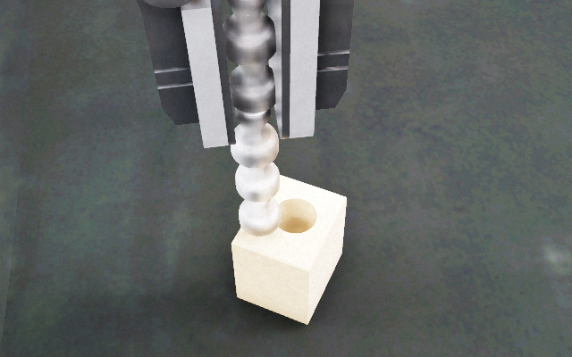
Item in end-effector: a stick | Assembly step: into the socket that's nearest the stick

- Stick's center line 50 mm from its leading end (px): (252, 92)
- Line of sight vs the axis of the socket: 37°
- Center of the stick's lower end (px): (260, 219)
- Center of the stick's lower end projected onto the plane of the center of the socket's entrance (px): (260, 220)
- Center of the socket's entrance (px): (295, 215)
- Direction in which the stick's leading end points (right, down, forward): [0.00, 0.58, 0.81]
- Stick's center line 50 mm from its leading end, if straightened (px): (252, 79)
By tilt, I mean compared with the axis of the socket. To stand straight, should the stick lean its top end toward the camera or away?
away
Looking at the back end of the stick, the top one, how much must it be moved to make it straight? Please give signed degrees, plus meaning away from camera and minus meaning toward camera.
+4°
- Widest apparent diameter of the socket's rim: 44 px
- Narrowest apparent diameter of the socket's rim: 35 px
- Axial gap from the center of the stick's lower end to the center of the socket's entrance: 0.4 mm
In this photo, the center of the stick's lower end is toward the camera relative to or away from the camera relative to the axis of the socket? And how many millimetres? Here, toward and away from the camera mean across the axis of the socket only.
Toward, 1.5 mm
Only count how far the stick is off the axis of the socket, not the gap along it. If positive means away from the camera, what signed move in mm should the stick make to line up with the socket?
+1.5 mm
